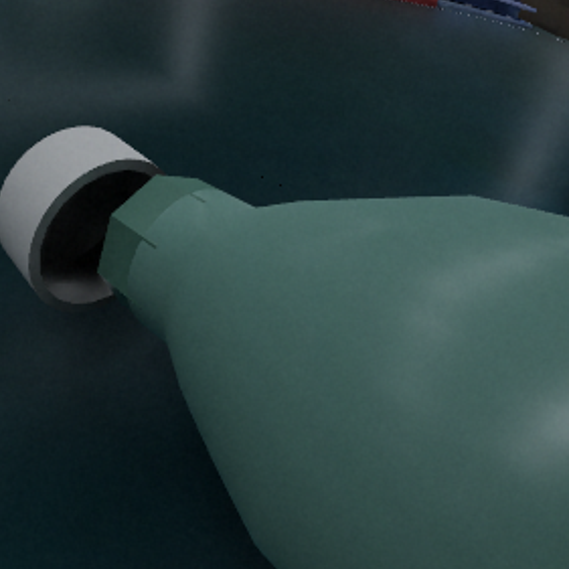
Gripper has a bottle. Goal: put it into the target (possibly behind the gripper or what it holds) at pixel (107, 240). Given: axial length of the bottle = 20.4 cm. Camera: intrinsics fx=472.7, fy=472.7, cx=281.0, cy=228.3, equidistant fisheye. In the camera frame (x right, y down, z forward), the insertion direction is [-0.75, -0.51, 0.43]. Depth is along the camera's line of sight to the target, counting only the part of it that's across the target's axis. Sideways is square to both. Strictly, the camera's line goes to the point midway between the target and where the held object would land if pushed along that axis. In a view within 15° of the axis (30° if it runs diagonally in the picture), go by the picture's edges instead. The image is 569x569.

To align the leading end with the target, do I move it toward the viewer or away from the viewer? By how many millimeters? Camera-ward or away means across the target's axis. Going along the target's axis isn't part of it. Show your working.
Leading end at (158, 241), target at (107, 240)
Gap along the axis ≈ 5.5 mm
Pushed straight in, it lands at (139, 224)
Its miss has a component of 13.2 px away from the viewer
Scale that way ≈ 3.69 px/mm
Offset = 13.2 / 3.69 = 3.6 mm
Answer: Toward, 3.6 mm

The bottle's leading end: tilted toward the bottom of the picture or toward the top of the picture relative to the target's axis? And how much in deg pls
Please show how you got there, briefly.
Leading end at (158, 241)
50 mm back along its center line: (425, 406)
If it were straight, that would be at (405, 435)
The difference has a component of 32.6 px toward the top of the picture
At about 7.68 px/mm, that's 32.6 / 7.68 = 4.2 mm
Its rear end leans asin(4.2 / 50) = 5° that way, so its leading end points toward the bottom of the picture
Answer: Down, 5 deg

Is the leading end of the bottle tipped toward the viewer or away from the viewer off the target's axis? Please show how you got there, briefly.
If it were straight, the bottle would be seen about 54° from end-on
It's seen about 49° from end-on
Its rear end leans 54 - 49 = 5° toward the viewer, so its leading end points away from the viewer
Answer: Away

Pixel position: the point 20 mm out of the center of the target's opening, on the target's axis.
(183, 311)

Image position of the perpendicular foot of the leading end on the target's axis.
(126, 258)

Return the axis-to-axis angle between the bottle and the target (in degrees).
7 deg
